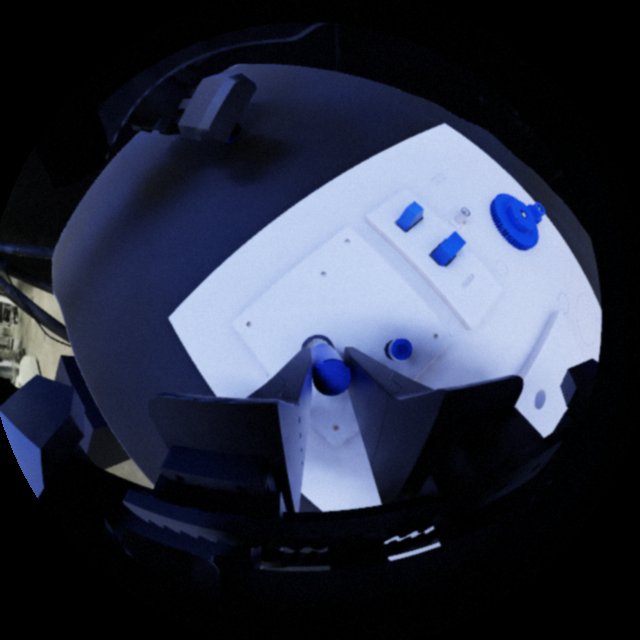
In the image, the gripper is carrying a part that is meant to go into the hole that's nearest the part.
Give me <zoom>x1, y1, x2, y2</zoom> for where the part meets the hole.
<zoom>270, 310, 370, 410</zoom>
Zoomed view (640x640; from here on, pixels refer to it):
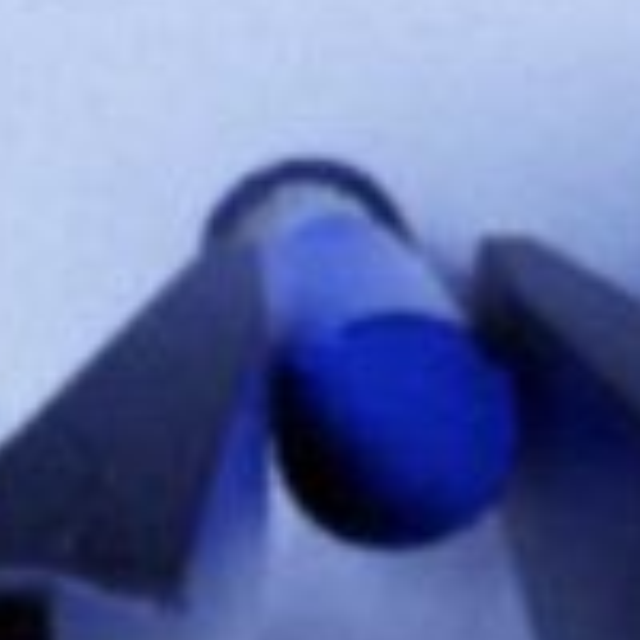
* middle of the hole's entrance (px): (305, 269)
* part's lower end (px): (339, 295)
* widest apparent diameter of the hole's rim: 172 px
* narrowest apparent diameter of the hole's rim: 168 px
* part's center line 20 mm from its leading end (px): (357, 338)
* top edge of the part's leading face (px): (340, 212)
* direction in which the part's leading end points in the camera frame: [-0.06, -0.02, 1.00]
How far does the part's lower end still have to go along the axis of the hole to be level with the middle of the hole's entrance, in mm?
Can't tell exactly when looking along the axis: roughly 0 to 14 mm. A side view would settle it.
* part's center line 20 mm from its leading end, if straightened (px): (326, 295)
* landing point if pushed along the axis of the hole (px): (341, 295)
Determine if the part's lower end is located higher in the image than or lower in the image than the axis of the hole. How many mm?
lower, 3 mm
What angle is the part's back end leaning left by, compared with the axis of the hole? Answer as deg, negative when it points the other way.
-7
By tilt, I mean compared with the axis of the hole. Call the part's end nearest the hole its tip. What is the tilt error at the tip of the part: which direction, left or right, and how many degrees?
Left, 7°
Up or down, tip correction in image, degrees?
Down 10°
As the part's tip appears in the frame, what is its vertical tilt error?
Tip tilted up
